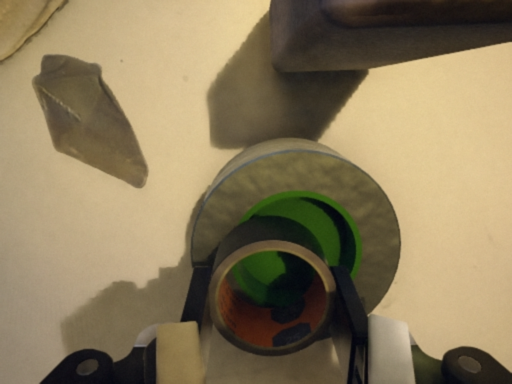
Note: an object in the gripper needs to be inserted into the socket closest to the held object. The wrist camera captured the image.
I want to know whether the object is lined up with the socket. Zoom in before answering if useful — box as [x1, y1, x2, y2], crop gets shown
[160, 70, 460, 370]
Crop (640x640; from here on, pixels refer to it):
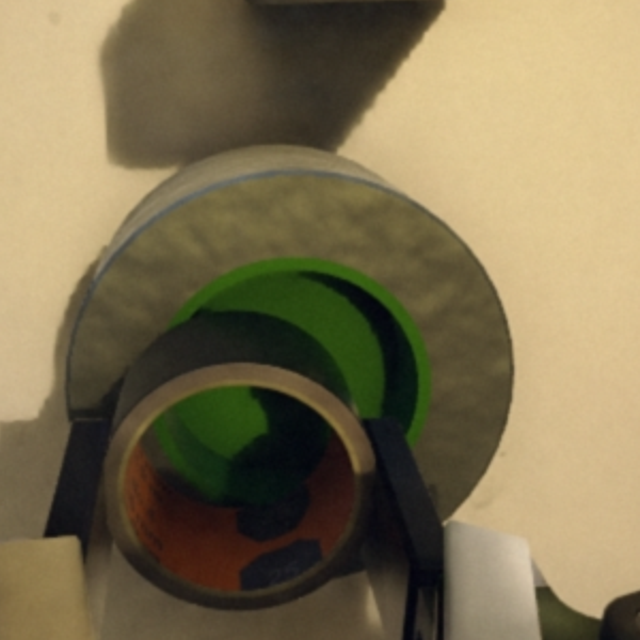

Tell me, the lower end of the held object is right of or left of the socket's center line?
Left

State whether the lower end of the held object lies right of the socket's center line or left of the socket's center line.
Left

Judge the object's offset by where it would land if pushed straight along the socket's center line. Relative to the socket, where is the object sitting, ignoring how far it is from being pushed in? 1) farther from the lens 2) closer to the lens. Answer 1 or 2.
1

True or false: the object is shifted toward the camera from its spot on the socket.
False

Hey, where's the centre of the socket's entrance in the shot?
x=290, y=394

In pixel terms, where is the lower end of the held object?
x=234, y=421

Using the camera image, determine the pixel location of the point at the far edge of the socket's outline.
x=309, y=505

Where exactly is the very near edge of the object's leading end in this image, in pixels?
x=213, y=311

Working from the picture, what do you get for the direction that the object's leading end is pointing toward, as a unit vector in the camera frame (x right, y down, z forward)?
[0.00, -0.26, 0.96]

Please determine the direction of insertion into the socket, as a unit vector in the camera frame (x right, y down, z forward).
[-0.01, -0.26, 0.96]

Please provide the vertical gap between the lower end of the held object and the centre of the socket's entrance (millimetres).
3.1

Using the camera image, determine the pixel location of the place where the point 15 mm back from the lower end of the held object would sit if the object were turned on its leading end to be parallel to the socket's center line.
x=239, y=460

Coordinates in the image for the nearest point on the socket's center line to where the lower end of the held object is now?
x=291, y=400

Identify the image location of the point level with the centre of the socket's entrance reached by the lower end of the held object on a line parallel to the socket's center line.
x=234, y=414
